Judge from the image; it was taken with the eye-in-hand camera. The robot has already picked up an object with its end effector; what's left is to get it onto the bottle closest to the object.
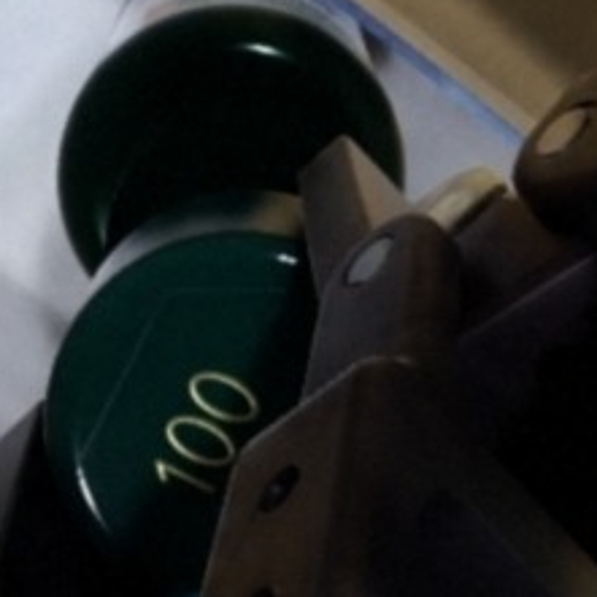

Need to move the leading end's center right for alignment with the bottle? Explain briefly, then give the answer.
Leading end at (247, 360), bottle at (229, 243)
Gap along the axis ≈ 16.3 mm
Pushed straight on, it lands at (247, 302)
Its miss has a component of 19.5 px right
Scale that way ≈ 8.0 px/mm
Offset = 19.5 / 8.0 = 2.4 mm
Answer: No
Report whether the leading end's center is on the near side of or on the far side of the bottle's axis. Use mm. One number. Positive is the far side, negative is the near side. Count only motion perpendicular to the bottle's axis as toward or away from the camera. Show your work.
Leading end at (247, 360), bottle at (229, 243)
Gap along the axis ≈ 16.3 mm
Pushed straight on, it lands at (247, 302)
Its miss has a component of 59.3 px to the far side
Scale that way ≈ 7.81 px/mm
Offset = 59.3 / 7.81 = 7.6 mm
Answer: 7.6
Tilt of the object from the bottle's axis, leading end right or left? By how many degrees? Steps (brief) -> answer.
Leading end at (247, 360)
10 mm back along its center line: (243, 399)
If it were straight, that would be at (247, 402)
The difference has a component of 4.2 px left
At about 9.49 px/mm, that's 4.2 / 9.49 = 0.4 mm
Its back end leans asin(0.4 / 10) = 2° that way, so its leading end points right
Answer: 2° right
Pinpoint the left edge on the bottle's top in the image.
(103, 241)
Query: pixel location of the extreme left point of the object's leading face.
(73, 355)
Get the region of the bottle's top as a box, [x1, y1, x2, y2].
[105, 121, 353, 363]
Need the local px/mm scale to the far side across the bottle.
7.8
